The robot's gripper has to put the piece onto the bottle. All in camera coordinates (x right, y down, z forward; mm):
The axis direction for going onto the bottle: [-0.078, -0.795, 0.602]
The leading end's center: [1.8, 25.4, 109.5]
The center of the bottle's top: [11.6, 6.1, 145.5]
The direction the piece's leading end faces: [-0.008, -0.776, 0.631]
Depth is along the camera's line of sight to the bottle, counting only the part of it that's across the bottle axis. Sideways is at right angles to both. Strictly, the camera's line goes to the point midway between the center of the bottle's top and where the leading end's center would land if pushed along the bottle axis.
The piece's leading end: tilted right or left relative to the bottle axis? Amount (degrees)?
right, 4 deg
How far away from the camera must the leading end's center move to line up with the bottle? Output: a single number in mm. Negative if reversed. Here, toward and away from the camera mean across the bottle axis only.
18
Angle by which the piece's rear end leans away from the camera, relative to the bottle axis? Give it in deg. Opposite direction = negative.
-2
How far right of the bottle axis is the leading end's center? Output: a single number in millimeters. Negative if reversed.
-11
